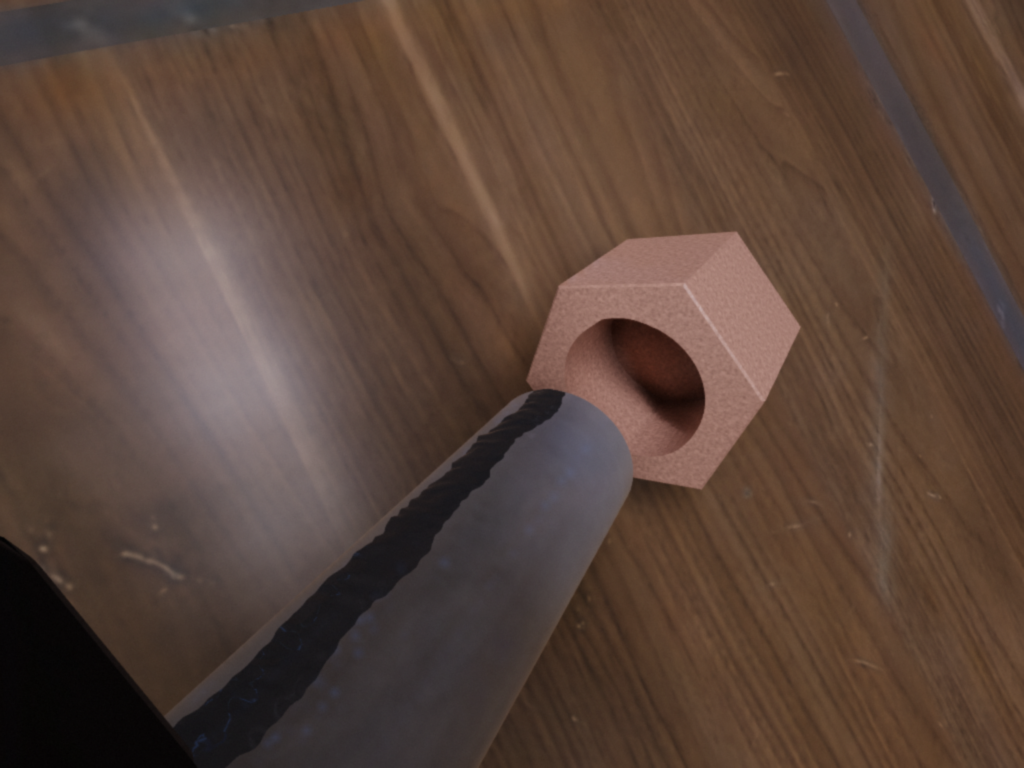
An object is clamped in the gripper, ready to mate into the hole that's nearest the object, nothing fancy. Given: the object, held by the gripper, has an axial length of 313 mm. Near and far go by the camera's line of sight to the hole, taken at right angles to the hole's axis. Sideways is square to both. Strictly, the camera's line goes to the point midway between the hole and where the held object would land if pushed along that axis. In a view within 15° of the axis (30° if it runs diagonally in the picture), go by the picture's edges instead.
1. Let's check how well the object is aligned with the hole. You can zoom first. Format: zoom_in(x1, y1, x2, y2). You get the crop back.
zoom_in(250, 218, 800, 768)
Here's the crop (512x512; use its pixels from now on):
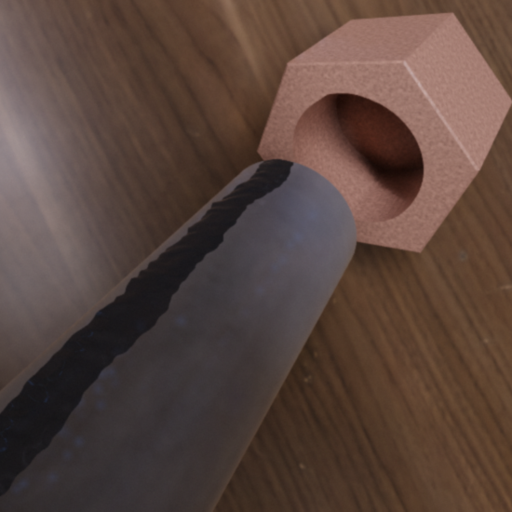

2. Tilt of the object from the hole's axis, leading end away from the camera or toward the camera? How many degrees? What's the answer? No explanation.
Away, 6 degrees

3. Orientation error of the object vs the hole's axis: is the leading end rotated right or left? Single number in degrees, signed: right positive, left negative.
-2

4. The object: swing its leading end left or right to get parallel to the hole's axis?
Right

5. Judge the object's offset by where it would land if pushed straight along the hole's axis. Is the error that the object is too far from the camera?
Yes

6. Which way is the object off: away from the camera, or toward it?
away
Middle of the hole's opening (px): (353, 160)
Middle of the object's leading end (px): (290, 223)
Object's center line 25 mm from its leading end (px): (256, 266)
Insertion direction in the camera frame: [0.54, -0.44, 0.72]
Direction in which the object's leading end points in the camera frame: [0.46, -0.39, 0.80]
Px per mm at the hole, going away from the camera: 2.4
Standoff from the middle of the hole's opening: 27.8 mm
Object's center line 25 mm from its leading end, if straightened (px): (249, 269)
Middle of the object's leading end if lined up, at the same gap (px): (318, 201)
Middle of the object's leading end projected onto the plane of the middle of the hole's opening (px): (326, 182)
